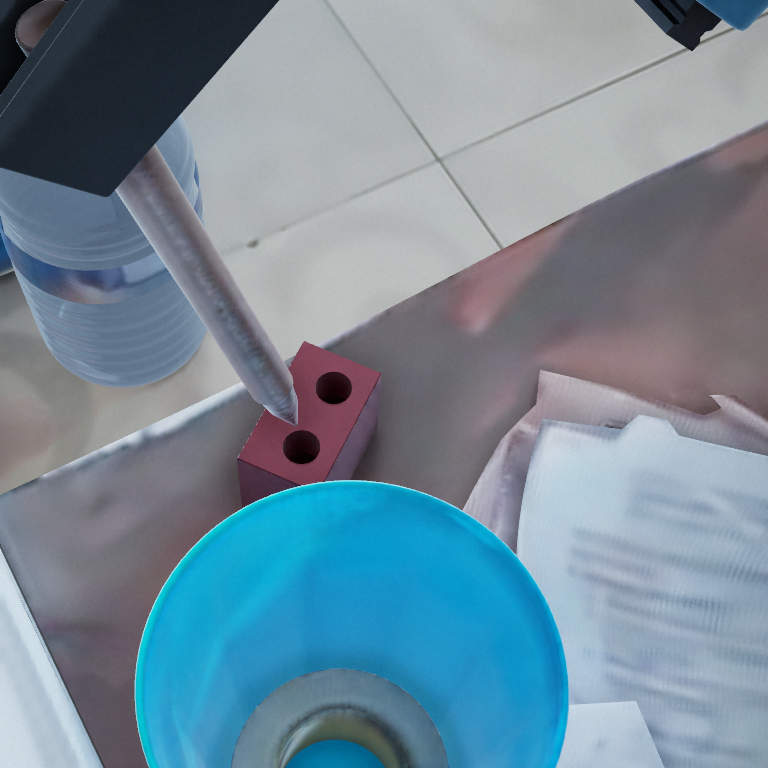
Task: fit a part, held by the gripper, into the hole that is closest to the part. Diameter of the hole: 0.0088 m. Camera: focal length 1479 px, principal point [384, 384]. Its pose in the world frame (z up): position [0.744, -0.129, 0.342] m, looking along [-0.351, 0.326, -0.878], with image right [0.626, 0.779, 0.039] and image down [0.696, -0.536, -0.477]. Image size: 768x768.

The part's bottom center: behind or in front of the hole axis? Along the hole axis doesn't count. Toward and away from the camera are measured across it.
behind

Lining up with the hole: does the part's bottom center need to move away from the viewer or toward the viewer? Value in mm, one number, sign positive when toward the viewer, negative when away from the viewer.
1.5

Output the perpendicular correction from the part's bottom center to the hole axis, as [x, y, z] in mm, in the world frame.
[1.9, 0.1, 0.0]

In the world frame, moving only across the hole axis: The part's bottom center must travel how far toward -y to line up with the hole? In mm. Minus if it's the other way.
-0.1

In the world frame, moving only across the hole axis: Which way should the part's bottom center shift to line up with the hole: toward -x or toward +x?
+x

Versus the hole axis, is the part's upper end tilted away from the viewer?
no

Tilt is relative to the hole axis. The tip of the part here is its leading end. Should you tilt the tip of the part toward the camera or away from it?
toward

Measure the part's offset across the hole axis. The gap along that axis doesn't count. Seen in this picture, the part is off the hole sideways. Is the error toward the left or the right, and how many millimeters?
Toward the left, 1.1 mm

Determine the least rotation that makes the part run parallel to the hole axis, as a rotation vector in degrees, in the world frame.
[-12, 7, 0]

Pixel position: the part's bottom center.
[295, 424]

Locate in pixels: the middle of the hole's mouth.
[301, 447]

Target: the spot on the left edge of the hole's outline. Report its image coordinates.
[282, 447]

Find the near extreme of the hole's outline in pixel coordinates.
[301, 464]

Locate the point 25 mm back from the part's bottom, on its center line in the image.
[265, 376]

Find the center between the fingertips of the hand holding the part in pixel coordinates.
[23, 130]

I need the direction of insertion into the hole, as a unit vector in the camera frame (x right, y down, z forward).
[-0.04, 0.48, 0.88]

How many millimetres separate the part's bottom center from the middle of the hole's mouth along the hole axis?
8.9 mm

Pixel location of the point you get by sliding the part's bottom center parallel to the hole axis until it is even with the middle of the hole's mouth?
[296, 441]

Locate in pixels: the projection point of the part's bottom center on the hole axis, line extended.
[301, 429]
